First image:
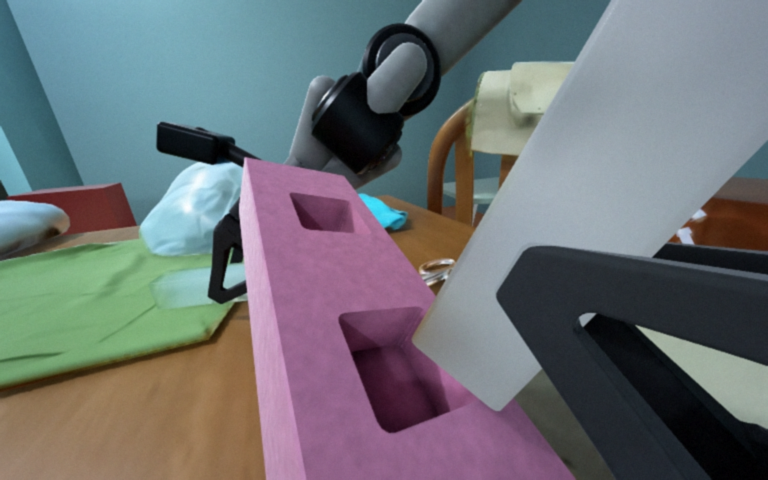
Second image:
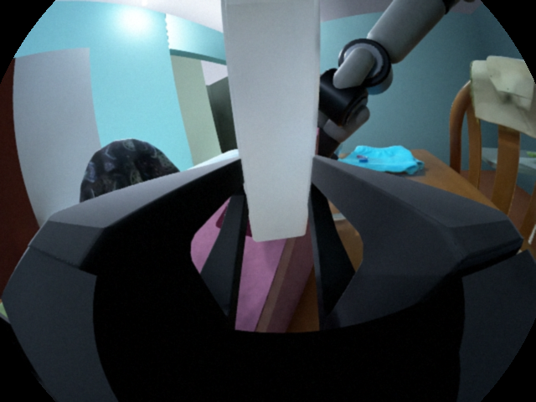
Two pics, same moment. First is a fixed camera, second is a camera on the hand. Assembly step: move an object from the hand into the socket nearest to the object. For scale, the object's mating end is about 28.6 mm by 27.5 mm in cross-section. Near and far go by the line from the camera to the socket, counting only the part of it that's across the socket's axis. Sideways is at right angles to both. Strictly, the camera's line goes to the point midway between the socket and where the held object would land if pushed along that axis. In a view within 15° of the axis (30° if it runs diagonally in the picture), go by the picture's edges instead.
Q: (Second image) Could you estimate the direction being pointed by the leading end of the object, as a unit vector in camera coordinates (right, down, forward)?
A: [0.05, 0.74, 0.67]

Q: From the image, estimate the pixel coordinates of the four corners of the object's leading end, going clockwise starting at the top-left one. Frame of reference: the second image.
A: (248, 206), (293, 199), (306, 235), (253, 244)

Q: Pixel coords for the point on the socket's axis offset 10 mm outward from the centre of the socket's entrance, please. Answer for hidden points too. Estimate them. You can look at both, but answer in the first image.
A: (422, 331)

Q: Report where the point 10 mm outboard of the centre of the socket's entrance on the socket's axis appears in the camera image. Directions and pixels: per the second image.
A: (247, 200)

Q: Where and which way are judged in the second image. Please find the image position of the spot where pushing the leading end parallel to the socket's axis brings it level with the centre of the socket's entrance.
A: (275, 224)

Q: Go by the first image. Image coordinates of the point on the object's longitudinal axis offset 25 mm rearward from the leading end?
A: (511, 287)

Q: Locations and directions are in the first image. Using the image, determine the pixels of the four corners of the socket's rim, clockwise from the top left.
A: (335, 314), (421, 304), (485, 397), (384, 441)

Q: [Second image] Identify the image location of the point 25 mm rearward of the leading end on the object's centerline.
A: (274, 183)

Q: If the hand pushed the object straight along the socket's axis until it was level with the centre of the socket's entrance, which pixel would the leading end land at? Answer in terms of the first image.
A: (461, 356)

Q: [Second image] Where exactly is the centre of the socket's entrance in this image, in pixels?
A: (249, 212)

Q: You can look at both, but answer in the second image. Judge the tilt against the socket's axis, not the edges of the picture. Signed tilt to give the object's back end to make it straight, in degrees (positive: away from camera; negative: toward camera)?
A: -2°

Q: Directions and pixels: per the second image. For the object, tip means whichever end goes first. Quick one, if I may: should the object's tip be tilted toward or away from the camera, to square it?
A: Away

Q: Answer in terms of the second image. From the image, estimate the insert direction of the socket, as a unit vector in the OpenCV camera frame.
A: [0.07, 0.71, 0.70]

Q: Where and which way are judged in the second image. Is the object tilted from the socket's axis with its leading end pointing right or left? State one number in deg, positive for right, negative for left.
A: -1

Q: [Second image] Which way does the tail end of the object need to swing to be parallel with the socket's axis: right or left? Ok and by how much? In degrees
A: 1° left

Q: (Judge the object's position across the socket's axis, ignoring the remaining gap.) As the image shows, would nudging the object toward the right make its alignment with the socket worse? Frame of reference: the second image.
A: Yes

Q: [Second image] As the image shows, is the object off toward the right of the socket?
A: Yes

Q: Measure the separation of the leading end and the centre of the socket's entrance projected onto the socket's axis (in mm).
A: 3.5

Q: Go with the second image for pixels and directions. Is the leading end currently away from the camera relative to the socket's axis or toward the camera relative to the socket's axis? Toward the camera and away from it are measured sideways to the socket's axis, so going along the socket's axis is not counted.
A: Toward

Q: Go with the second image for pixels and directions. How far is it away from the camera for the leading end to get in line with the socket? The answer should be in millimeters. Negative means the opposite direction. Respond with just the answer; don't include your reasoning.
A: 12.0

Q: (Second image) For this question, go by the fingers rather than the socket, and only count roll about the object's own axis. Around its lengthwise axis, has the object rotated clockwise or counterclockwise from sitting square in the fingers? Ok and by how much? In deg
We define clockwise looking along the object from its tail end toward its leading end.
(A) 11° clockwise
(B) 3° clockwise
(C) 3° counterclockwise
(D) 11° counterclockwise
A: D

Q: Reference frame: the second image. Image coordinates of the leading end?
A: (275, 219)

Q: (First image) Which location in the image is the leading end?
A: (466, 349)

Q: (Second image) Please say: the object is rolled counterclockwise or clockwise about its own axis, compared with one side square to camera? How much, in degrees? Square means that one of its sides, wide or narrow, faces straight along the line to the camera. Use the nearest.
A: 8° counterclockwise

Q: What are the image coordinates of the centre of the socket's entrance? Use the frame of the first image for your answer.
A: (407, 354)

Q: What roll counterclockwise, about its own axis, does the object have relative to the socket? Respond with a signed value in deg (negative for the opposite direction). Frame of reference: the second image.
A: 27

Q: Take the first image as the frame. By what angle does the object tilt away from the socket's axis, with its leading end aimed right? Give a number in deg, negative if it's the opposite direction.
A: 2
